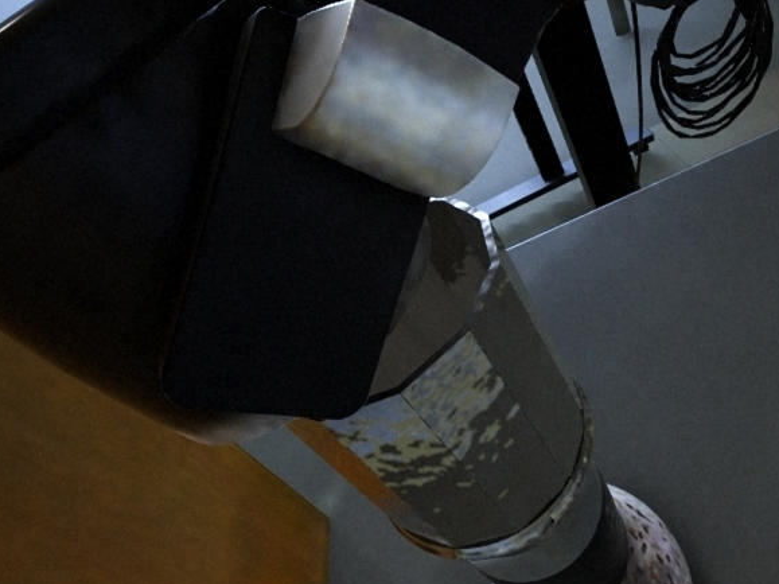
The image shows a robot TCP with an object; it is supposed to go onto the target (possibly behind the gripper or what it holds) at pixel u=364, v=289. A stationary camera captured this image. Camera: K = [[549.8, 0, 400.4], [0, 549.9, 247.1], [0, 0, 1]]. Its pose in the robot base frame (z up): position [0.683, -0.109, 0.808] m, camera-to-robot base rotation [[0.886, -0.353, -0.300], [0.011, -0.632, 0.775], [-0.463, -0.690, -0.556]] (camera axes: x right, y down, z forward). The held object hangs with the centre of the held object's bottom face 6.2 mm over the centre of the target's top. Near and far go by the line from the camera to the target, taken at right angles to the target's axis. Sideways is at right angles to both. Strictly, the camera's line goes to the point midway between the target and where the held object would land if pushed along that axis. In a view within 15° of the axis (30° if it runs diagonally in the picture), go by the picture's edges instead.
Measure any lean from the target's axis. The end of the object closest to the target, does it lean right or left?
It leans right.

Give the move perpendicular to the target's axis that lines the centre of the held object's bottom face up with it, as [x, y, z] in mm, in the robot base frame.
[8.3, 5.8, 0.0]

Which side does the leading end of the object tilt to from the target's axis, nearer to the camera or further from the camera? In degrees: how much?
nearer, 5°

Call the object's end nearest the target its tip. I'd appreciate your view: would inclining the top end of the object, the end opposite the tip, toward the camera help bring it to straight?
Yes

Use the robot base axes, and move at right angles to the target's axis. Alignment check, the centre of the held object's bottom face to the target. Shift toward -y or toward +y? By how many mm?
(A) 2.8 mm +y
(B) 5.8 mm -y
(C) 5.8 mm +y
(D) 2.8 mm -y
C

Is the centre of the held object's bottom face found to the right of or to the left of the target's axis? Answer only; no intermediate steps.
left

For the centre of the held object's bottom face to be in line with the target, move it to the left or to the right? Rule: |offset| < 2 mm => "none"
right

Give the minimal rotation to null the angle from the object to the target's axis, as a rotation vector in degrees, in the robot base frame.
[3, 4, 0]
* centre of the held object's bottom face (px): [300, 306]
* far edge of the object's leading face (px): [268, 258]
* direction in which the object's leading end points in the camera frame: [0.53, 0.70, 0.49]
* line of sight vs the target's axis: 55°
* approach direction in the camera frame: [0.46, 0.69, 0.56]
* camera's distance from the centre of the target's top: 9.7 cm
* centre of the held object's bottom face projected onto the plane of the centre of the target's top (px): [320, 328]
